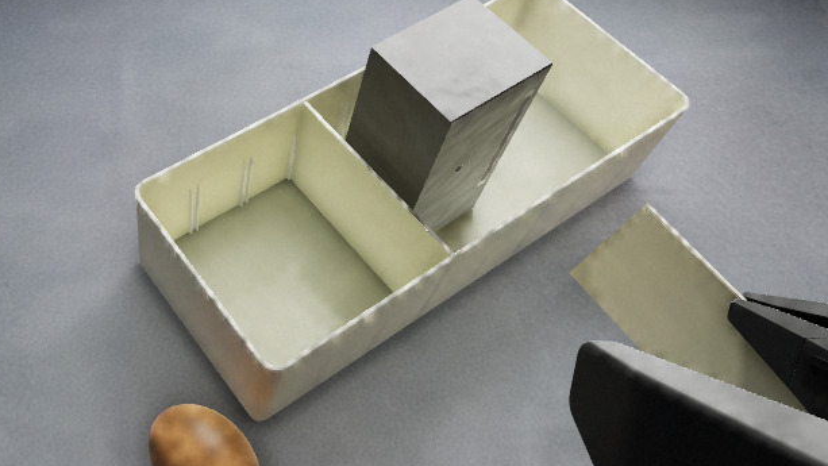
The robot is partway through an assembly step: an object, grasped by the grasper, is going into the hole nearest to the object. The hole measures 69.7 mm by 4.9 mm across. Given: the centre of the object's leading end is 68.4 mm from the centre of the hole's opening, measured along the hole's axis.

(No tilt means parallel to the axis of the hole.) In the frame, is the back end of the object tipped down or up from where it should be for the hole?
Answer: down
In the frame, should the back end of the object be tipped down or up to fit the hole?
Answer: up
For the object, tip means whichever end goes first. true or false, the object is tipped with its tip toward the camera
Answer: true
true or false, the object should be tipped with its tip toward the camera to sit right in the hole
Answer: false
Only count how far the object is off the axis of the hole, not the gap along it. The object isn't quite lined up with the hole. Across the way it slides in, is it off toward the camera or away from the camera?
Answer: away
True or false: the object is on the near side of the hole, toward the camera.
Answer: False
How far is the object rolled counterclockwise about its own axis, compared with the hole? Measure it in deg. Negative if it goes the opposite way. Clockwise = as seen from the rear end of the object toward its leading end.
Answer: -5
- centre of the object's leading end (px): (605, 239)
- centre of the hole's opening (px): (503, 141)
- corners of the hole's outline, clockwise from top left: (524, 98), (531, 94), (485, 178), (479, 182)
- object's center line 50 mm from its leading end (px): (684, 321)
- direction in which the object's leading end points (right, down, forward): [-0.56, -0.75, 0.35]
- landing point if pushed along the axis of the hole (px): (504, 146)
